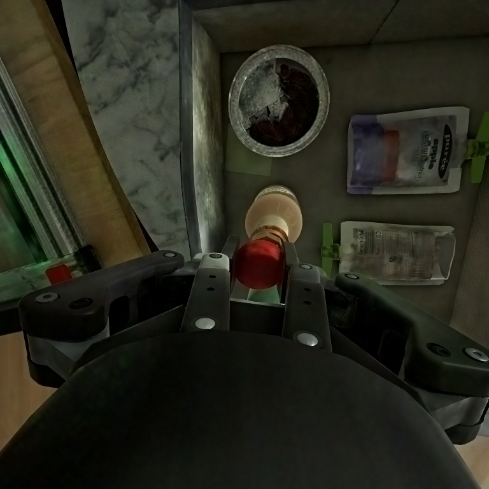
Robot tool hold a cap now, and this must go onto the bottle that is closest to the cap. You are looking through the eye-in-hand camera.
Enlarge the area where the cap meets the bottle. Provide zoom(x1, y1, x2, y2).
zoom(220, 200, 320, 300)
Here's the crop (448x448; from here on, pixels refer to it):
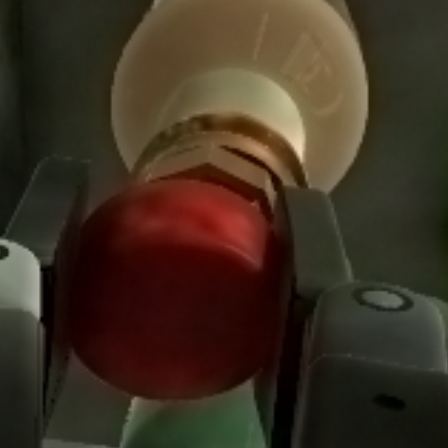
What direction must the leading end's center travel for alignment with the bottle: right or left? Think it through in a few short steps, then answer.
Leading end at [175, 263], bottle at [201, 242]
Gap along the axis ≈ 9.8 mm
Pushed straight on, it lands at [182, 237]
Its miss has a component of 20.2 px left
Scale that way ≈ 7.73 px/mm
Offset = 20.2 / 7.73 = 2.6 mm
So: right
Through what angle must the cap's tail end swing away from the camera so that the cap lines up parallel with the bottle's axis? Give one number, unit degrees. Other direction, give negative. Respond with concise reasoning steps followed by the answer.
If it were straight, the cap would be seen about 21° from end-on
It's seen about 34° from end-on
Its tail end leans 34 - 21 = 13° farther from the camera, so its leading end points closer to the camera
So: -13
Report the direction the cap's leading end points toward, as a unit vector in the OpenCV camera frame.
[0.13, -0.51, 0.85]
